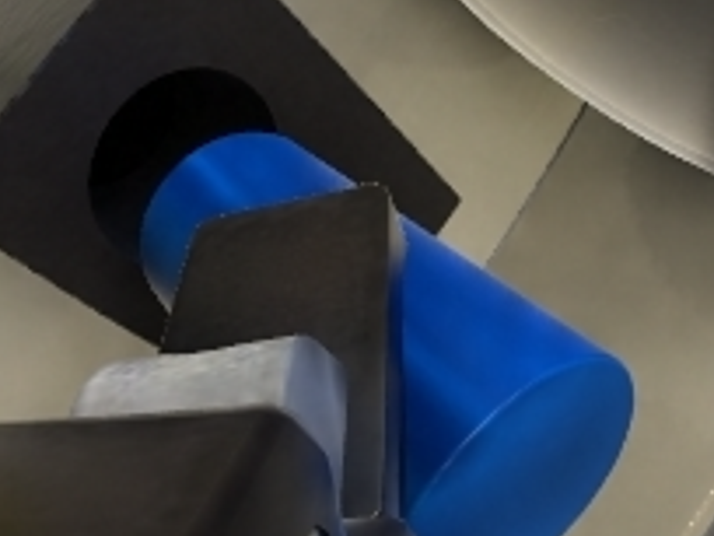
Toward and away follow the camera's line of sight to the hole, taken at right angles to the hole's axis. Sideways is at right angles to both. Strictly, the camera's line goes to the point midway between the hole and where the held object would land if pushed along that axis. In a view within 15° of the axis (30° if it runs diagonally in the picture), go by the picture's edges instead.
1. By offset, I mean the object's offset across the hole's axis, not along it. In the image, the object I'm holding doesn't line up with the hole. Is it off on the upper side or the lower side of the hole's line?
lower

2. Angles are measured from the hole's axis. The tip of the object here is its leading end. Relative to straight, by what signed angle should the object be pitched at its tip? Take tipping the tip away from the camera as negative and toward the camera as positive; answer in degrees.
+2°

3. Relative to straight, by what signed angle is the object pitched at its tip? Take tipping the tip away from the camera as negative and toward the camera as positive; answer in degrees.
-2°

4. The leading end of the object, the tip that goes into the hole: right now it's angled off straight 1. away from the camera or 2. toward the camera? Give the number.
1

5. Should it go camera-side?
Yes.

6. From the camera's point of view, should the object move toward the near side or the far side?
Toward the near side.

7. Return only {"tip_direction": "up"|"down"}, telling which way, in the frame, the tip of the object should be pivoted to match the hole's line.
{"tip_direction": "down"}

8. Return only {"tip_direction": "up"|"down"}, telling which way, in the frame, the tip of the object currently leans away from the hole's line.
{"tip_direction": "up"}

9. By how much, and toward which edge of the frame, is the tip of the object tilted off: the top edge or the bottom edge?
4° toward the top edge
